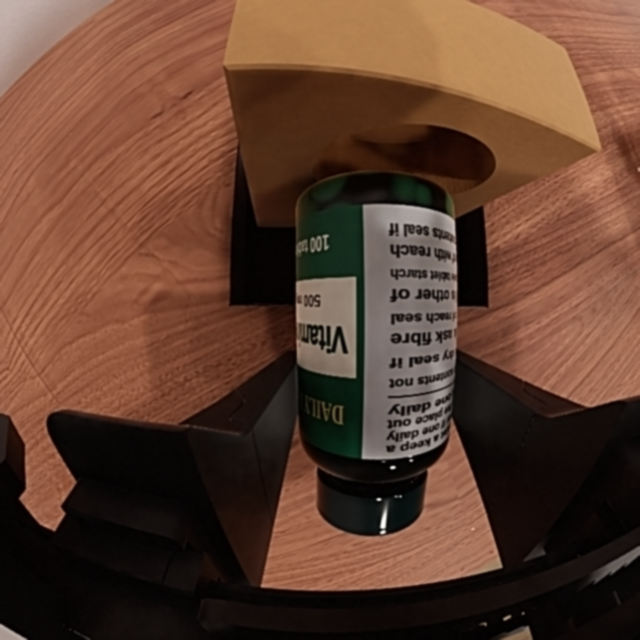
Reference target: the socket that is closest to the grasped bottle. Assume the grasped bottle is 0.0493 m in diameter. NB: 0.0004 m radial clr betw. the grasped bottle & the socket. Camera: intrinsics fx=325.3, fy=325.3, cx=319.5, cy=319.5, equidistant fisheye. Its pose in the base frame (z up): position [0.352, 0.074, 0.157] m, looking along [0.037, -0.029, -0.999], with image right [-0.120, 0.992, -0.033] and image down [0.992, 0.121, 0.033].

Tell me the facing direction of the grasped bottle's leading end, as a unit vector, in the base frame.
[-0.99, -0.13, 0.03]

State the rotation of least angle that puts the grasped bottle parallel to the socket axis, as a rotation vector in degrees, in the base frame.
[0, -2, 0]

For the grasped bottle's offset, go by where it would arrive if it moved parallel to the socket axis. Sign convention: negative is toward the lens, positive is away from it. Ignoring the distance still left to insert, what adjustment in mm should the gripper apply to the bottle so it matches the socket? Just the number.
-15

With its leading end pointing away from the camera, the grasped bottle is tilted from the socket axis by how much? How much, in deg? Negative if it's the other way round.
-1.7

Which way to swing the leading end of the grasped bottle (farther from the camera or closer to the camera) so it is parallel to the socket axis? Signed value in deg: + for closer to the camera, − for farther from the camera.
-1.7

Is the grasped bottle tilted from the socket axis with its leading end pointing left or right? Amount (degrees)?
0.2° right

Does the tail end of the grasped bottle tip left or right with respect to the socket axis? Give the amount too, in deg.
0.2° left

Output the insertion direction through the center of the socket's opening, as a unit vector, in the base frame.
[-0.99, -0.12, 0.00]
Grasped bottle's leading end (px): (374, 194)
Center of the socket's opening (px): (404, 171)
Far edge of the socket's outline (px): (402, 200)
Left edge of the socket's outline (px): (314, 176)
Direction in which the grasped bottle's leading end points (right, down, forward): [-0.01, -1.00, -0.06]
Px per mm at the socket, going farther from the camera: 1.5

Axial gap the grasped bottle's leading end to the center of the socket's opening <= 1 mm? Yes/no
Yes
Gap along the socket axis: 1 mm
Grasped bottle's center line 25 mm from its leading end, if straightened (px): (376, 271)
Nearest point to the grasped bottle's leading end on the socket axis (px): (404, 174)
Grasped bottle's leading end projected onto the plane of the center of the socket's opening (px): (374, 191)
